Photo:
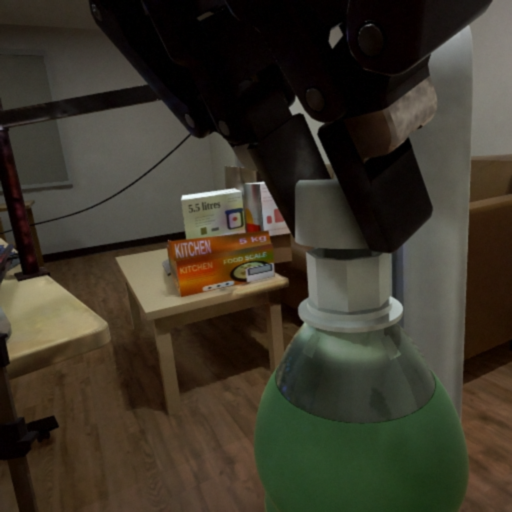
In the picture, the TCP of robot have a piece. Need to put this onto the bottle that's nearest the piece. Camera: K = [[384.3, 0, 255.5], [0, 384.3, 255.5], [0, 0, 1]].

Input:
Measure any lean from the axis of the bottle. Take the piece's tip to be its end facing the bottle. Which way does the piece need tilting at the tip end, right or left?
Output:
Right
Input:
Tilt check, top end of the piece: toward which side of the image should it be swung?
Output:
Left
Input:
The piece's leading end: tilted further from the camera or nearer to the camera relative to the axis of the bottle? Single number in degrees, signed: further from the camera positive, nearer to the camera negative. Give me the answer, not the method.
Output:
-3.9
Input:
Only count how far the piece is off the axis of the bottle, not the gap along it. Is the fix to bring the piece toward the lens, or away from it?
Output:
Toward the lens, 3.7 mm.
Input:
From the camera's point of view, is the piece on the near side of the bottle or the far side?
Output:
The far side.
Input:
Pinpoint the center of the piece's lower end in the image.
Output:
[343, 240]
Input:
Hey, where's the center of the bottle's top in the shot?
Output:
[346, 249]
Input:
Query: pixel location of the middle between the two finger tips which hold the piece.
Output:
[354, 228]
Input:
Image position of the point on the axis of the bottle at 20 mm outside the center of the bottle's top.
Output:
[344, 183]
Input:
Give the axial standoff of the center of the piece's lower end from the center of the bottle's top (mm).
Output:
2.0
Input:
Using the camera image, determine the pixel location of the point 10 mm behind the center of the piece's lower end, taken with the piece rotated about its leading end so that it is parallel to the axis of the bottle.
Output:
[342, 209]
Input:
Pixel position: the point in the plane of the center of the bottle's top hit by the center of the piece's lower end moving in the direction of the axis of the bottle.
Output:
[343, 247]
